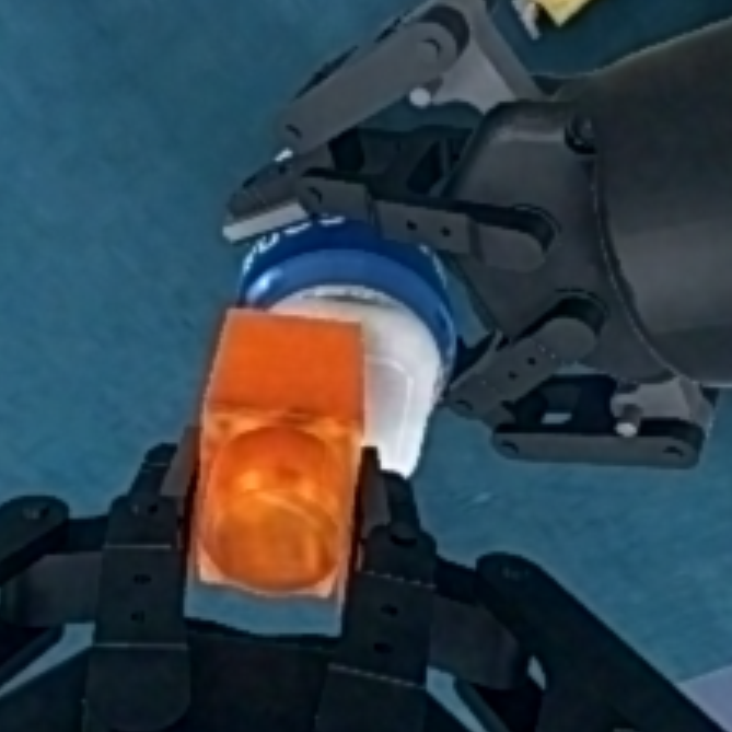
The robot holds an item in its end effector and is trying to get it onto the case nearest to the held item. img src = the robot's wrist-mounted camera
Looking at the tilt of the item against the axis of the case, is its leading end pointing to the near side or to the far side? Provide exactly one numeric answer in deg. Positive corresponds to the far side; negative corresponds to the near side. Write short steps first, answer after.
If it were straight, the item would be seen about 38° from end-on
It's seen about 34° from end-on
Its rear end leans 38 - 34 = 4° to the near side, so its leading end points to the far side
Answer: 4
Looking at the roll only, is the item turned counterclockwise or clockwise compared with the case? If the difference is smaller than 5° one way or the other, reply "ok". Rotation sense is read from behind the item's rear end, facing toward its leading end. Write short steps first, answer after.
Across its leading end, its midline runs from (220, 423) to (344, 437)
Matched to the case, that would run from (220, 422) to (344, 438)
So it's rolled about 0°
Answer: ok
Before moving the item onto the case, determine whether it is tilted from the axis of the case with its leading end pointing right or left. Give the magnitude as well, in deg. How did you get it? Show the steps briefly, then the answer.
Leading end at (282, 430)
50 mm back along its center line: (265, 579)
If it were straight, that would be at (257, 594)
The difference has a component of 6.6 px right
At about 5.35 px/mm, that's 6.6 / 5.35 = 1.2 mm
Its rear end leans asin(1.2 / 50) = 1° that way, so its leading end points left
Answer: left, 1°
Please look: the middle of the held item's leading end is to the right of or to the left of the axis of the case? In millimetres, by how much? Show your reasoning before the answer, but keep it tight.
Leading end at (282, 430), case at (336, 423)
Gap along the axis ≈ 9.4 mm
Pushed straight on, it lands at (285, 406)
Its miss has a component of 52.4 px left
Scale that way ≈ 4.1 px/mm
Offset = 52.4 / 4.1 = 12.8 mm
Answer: left, 12.8 mm
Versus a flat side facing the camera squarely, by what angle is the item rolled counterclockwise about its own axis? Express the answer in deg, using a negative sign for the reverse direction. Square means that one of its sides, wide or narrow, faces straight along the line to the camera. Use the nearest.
0
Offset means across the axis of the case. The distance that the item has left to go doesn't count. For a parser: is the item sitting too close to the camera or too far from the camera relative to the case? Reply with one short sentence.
It is too close to the camera.
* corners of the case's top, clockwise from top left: (275, 344), (420, 363), (392, 495), (261, 477)
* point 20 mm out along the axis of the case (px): (333, 477)
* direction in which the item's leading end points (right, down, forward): [0.09, -0.44, 0.89]
